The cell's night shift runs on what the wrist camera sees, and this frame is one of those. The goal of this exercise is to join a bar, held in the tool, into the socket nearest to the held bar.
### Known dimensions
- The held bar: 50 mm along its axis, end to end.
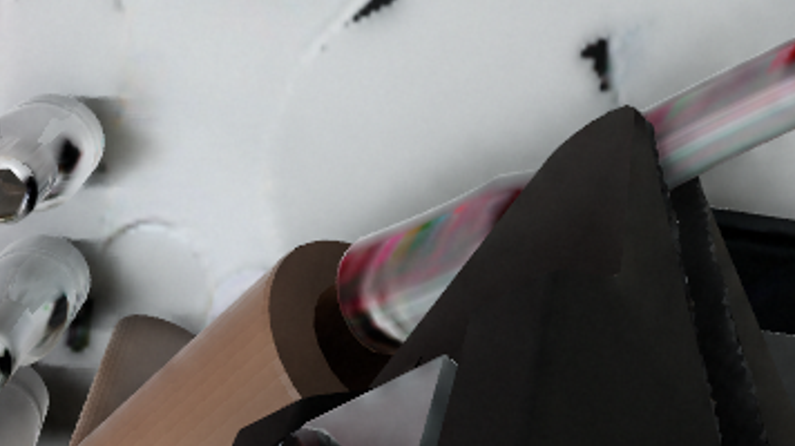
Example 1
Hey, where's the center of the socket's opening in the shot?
x=367, y=342
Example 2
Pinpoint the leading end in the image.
x=369, y=300
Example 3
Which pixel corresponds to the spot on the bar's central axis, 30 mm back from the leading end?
x=679, y=155
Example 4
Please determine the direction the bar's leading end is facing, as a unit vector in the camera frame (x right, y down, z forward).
[-0.76, 0.46, 0.45]
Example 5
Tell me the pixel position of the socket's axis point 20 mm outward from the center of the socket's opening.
x=531, y=207
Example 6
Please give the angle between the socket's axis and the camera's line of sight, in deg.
50 degrees
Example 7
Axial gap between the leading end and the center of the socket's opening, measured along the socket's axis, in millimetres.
2 mm
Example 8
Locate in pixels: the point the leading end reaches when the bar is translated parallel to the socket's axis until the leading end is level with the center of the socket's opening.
x=352, y=315
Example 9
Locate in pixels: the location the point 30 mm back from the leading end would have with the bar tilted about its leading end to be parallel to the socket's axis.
x=628, y=81
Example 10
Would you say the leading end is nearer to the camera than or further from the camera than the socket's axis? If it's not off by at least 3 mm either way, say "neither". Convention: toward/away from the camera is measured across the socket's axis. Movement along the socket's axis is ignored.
neither
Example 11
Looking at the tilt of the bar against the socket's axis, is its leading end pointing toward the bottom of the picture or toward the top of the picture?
Up
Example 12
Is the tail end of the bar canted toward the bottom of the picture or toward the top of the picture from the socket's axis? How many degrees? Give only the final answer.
Down, 12 degrees
